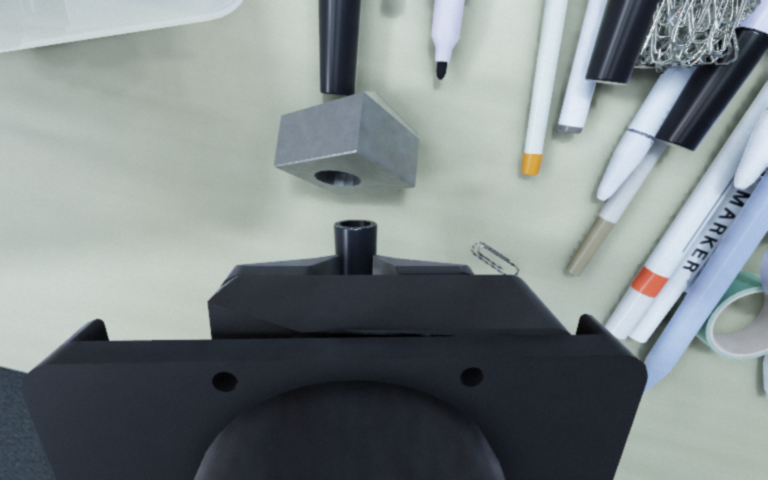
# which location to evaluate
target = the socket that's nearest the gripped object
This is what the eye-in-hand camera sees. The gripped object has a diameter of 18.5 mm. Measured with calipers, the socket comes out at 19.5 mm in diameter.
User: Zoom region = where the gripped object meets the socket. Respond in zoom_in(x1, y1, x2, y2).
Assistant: zoom_in(270, 160, 430, 320)
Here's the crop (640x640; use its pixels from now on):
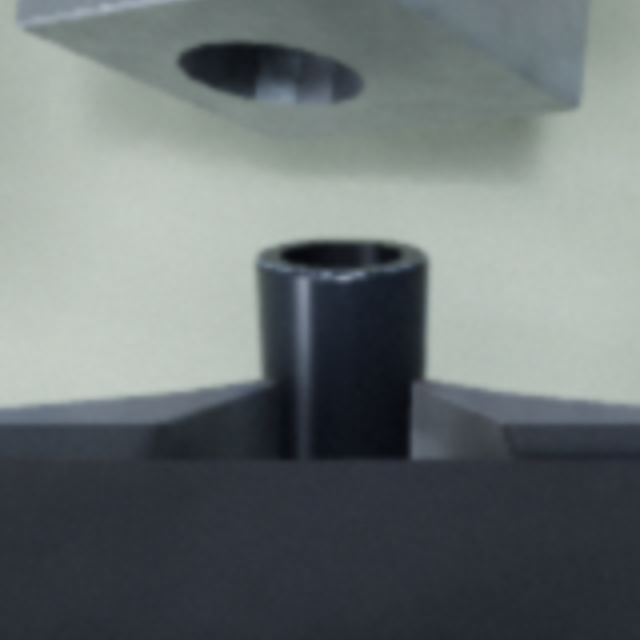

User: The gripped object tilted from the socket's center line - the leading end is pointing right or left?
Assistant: Left

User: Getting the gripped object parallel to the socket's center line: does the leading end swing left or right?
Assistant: Right

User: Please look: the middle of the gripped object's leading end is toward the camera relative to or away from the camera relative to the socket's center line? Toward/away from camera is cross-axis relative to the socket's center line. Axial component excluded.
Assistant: Away

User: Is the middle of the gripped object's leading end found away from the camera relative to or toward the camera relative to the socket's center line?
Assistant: Away

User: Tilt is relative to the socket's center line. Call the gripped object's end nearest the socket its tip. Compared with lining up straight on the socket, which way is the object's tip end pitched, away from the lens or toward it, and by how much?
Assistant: Toward the lens, 23.2°

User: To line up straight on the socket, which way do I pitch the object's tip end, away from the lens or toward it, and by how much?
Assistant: Away from the lens, 23.2°

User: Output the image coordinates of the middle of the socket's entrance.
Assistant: (271, 75)

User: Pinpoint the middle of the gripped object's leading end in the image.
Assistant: (341, 254)

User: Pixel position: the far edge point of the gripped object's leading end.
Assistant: (336, 237)

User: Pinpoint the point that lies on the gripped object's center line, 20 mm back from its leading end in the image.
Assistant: (344, 437)

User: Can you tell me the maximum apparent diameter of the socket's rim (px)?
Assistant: 188 px

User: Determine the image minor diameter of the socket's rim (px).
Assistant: 57 px

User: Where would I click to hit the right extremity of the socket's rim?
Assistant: (366, 87)

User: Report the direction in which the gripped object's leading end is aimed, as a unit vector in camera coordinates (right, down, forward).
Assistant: [0.00, -0.97, -0.25]

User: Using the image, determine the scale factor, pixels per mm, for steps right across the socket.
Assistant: 9.8

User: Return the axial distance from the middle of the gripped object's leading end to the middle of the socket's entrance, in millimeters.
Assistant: 17 mm

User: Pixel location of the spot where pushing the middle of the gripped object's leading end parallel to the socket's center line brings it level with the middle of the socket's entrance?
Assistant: (358, 98)

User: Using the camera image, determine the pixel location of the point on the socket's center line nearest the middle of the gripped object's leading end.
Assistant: (252, 236)

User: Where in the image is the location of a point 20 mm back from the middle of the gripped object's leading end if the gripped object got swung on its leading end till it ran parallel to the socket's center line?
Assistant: (320, 446)
